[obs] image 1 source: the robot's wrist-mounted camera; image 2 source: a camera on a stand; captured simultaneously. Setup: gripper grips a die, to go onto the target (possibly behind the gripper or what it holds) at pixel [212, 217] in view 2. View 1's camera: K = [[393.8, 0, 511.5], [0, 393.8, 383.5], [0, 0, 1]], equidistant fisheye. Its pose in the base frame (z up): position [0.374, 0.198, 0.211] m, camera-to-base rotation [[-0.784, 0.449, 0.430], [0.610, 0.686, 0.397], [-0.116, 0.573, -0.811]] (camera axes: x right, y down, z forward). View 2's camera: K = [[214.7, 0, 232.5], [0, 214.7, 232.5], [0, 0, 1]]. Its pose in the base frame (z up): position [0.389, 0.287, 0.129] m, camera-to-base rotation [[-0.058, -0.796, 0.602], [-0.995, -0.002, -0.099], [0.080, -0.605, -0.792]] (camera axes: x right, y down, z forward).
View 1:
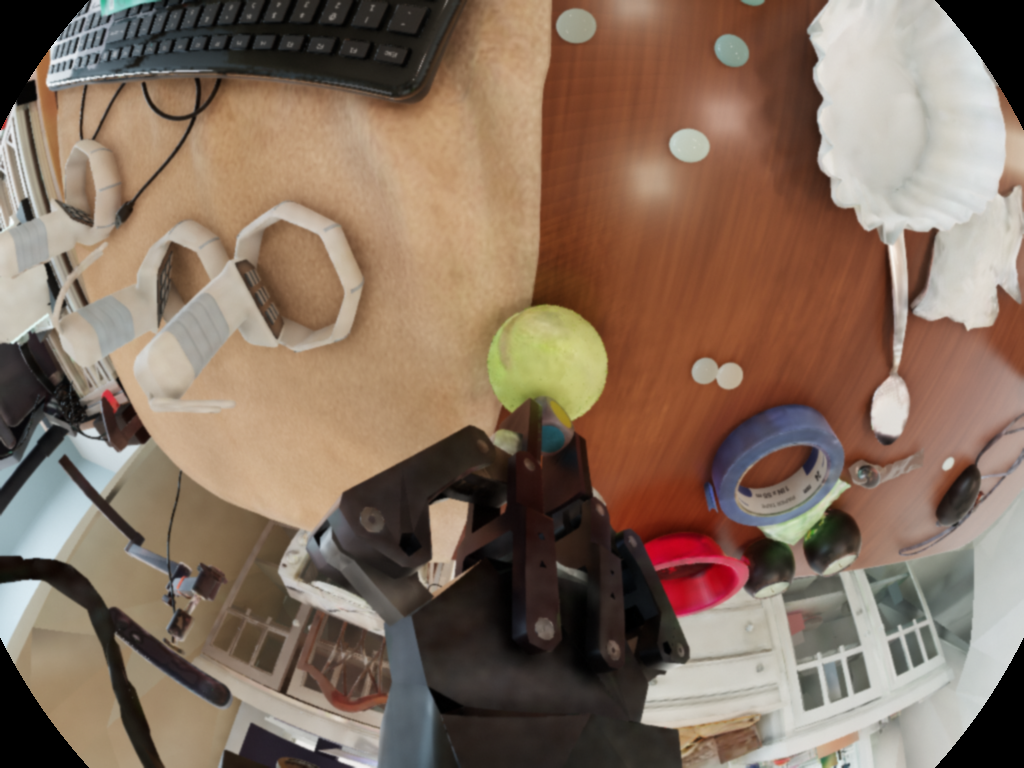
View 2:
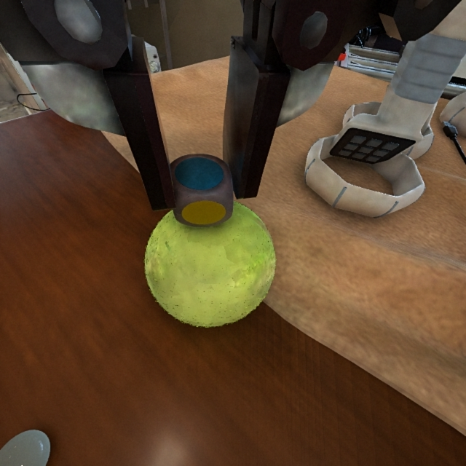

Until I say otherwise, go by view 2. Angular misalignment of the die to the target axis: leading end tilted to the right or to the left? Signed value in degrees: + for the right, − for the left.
-1

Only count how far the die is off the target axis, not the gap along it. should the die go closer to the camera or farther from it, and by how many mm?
closer to the camera, 2.7 mm

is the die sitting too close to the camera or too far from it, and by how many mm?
too far from the camera, 2.7 mm

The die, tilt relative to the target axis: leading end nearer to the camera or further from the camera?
further

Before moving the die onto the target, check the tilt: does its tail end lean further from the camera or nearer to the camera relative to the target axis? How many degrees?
8° nearer
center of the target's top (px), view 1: (543,402)
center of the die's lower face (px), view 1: (543,414)
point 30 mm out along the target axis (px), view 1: (539,446)
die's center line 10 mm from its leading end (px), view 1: (544,426)
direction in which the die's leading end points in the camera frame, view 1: [0.02, -0.50, 0.87]
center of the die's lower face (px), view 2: (202,207)
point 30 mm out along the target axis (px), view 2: (212,149)
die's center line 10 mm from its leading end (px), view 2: (201,190)
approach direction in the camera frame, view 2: [-0.08, 0.60, 0.79]
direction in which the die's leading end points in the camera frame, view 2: [-0.10, 0.49, 0.86]
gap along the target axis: 3.1 mm
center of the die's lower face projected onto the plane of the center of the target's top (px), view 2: (202,212)
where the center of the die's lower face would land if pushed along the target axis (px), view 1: (543,410)
